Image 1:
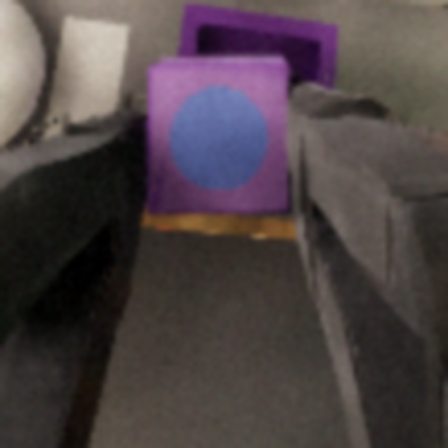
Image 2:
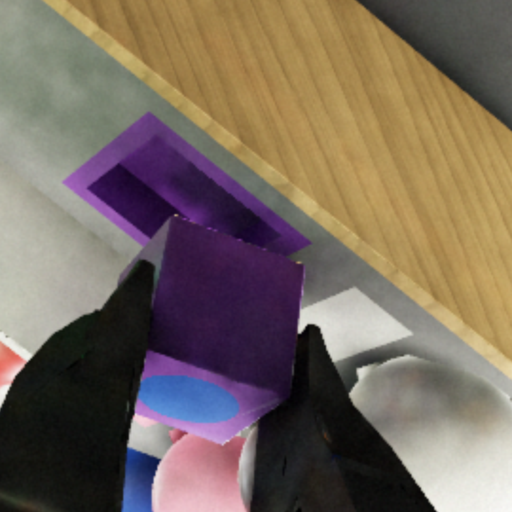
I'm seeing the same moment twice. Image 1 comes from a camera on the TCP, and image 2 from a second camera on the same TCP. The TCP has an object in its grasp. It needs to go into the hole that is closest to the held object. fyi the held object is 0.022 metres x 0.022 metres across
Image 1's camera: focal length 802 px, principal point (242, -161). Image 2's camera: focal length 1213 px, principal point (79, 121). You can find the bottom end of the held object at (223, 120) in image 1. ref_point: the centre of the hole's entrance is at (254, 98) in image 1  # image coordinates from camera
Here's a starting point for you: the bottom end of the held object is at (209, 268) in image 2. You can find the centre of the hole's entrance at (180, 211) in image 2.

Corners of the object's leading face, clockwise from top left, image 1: (162, 57), (283, 55), (286, 185), (161, 186)
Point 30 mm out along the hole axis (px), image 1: (305, 100)
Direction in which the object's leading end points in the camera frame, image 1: [0.01, 0.22, 0.98]
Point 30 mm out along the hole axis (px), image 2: (92, 361)
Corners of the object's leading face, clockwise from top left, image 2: (172, 211), (307, 263), (243, 319), (118, 273)
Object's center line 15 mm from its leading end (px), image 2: (194, 355)
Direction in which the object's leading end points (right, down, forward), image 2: [0.21, -0.78, 0.59]
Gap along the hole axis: 0.0078 m
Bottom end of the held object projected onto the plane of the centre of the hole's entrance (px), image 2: (230, 231)
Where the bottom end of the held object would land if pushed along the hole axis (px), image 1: (214, 118)

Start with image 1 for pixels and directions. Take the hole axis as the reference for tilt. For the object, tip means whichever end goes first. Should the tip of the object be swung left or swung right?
It should be swung left.

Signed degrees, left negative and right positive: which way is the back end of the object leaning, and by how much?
-15.4°

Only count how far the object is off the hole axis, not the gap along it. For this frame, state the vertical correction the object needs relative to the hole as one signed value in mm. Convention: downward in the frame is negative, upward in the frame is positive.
+3.6 mm

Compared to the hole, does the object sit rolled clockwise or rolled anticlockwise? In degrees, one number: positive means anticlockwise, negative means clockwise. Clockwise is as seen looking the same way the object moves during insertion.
+9.1

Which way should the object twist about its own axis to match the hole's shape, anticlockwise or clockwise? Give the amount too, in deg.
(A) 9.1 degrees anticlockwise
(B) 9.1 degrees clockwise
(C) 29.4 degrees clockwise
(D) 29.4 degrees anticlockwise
B

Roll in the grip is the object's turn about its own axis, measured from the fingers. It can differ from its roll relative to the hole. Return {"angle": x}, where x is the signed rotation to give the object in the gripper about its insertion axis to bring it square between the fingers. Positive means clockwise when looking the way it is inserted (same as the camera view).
{"angle": -2.2}

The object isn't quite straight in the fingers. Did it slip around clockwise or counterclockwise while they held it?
It slipped around clockwise, 2.2 degrees.

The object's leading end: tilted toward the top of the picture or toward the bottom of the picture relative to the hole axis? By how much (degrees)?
Up, 4.6 degrees
